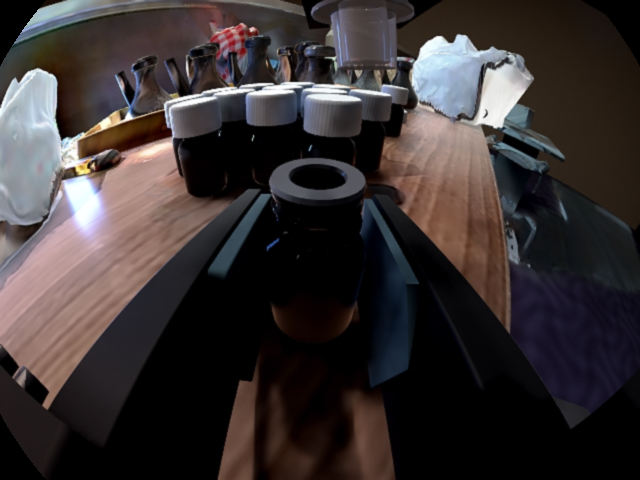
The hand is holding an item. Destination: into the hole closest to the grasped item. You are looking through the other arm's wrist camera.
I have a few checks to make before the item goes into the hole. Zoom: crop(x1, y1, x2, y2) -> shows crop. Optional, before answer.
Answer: crop(190, 0, 470, 280)
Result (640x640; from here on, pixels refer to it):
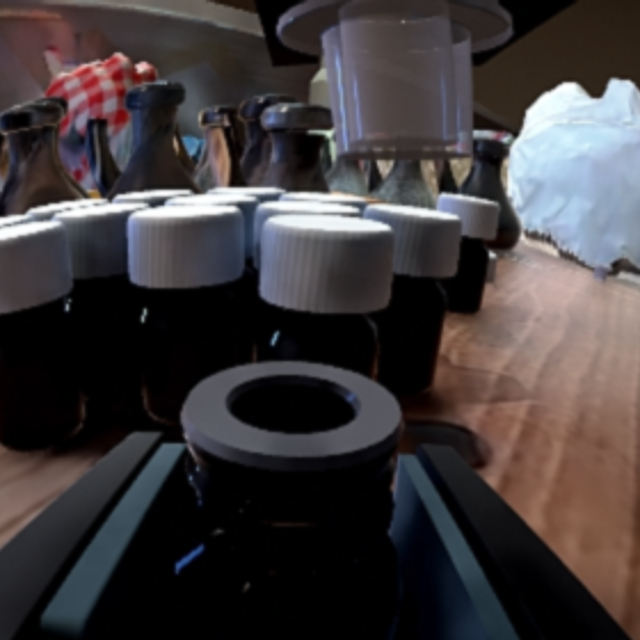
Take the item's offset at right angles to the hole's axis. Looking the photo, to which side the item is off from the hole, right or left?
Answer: Right
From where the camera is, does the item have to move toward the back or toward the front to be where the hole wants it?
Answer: front
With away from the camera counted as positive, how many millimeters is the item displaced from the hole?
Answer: 1.2 mm
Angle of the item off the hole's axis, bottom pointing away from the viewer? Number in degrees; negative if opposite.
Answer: -6
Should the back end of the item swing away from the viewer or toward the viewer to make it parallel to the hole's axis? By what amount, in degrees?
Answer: 6° toward
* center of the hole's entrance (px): (293, 401)
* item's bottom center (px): (405, 156)
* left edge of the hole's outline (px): (229, 397)
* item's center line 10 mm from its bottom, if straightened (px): (415, 32)
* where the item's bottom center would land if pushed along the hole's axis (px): (377, 403)
